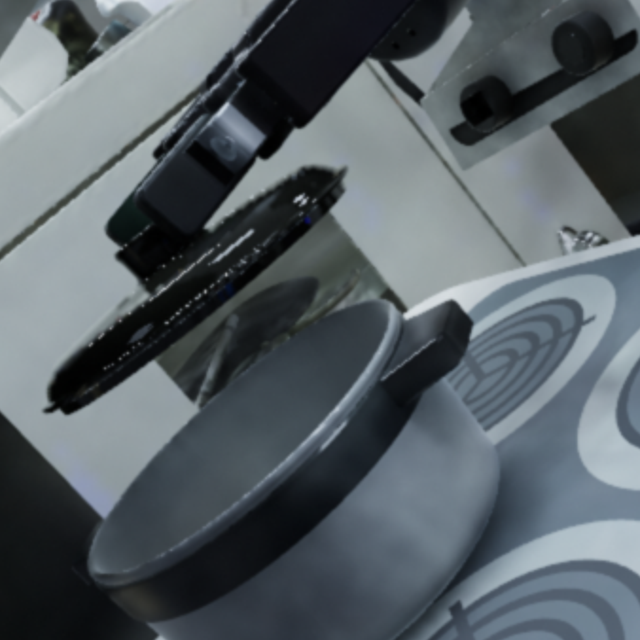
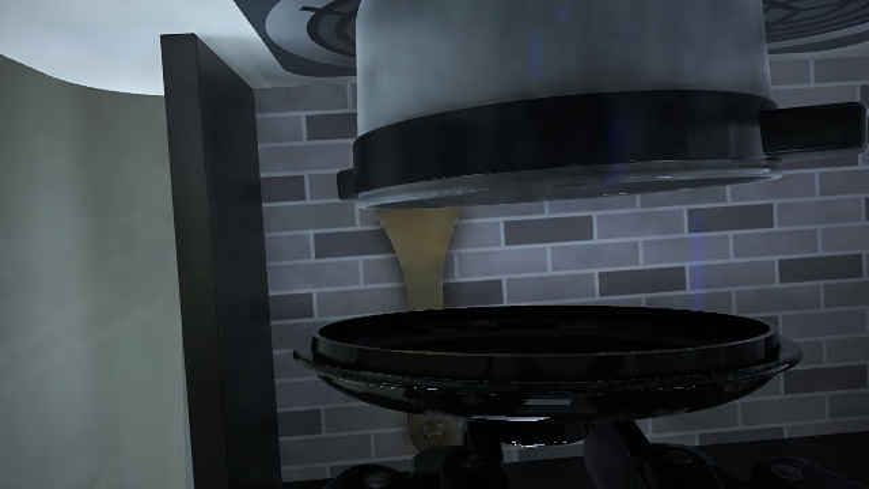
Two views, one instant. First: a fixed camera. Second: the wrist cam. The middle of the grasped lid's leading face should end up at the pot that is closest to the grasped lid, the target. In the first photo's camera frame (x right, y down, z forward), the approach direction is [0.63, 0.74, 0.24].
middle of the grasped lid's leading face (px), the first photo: (205, 297)
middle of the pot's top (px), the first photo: (238, 429)
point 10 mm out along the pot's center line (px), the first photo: (216, 405)
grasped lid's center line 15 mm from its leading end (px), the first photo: (175, 261)
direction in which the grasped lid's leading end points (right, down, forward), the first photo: [0.61, 0.77, 0.18]
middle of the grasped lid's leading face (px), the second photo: (531, 322)
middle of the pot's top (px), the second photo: (556, 195)
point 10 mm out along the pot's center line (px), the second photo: (558, 228)
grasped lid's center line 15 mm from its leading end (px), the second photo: (533, 379)
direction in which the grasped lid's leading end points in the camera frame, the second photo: [-0.03, -1.00, 0.02]
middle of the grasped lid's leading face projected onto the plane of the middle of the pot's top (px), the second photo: (524, 194)
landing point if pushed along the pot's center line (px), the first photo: (273, 374)
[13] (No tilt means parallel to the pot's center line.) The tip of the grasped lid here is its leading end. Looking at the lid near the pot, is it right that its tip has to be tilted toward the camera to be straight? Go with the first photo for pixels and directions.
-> No
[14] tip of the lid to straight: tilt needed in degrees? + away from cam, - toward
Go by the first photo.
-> +3°
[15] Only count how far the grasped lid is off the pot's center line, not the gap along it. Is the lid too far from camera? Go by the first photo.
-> Yes
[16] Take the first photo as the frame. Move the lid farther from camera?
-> No
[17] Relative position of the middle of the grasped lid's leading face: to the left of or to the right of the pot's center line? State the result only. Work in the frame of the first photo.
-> right
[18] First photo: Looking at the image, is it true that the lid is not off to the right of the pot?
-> No
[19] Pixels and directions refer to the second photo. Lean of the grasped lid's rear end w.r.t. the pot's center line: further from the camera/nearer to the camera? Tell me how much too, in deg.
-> 4 degrees nearer
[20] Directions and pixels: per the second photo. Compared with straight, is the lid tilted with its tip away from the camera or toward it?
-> It's tilted with its tip away from the camera.
